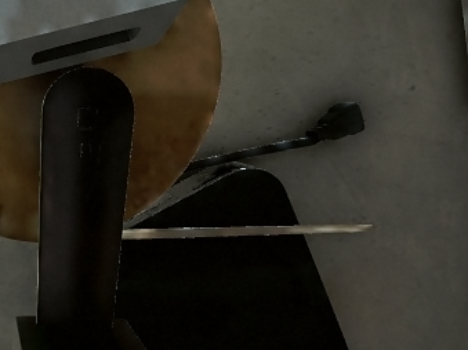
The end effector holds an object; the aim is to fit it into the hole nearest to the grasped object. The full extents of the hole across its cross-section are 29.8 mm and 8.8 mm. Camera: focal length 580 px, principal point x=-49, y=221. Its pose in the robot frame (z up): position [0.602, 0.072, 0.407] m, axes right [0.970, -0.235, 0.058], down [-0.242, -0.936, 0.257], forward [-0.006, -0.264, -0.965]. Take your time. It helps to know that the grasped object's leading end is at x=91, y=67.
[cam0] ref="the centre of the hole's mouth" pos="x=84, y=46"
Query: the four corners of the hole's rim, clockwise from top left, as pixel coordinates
x=33, y=52, x=143, y=25, x=134, y=39, x=29, y=66
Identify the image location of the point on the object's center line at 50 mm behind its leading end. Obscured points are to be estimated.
x=78, y=254
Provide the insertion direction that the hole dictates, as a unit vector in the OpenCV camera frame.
[-0.24, -0.96, 0.14]
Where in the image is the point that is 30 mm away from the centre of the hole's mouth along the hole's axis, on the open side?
x=115, y=150
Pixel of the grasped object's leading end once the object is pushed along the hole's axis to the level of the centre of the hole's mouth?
x=84, y=44
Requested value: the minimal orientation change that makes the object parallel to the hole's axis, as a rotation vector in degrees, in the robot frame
[-11, 7, 16]
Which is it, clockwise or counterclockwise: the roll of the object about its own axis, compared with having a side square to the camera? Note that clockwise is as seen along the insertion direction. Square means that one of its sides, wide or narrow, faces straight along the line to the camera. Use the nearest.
clockwise
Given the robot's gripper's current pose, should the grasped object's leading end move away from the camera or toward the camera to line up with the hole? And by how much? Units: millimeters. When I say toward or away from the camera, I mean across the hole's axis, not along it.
away, 1.5 mm
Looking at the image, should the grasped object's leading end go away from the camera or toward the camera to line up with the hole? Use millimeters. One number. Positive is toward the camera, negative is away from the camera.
-1.5
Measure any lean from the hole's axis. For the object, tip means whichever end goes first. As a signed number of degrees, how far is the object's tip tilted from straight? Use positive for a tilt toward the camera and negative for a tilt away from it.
+5°
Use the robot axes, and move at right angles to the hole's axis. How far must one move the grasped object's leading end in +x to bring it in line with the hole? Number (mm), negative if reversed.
0.5
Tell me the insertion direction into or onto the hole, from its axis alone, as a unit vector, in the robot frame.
[0.00, 0.92, -0.40]
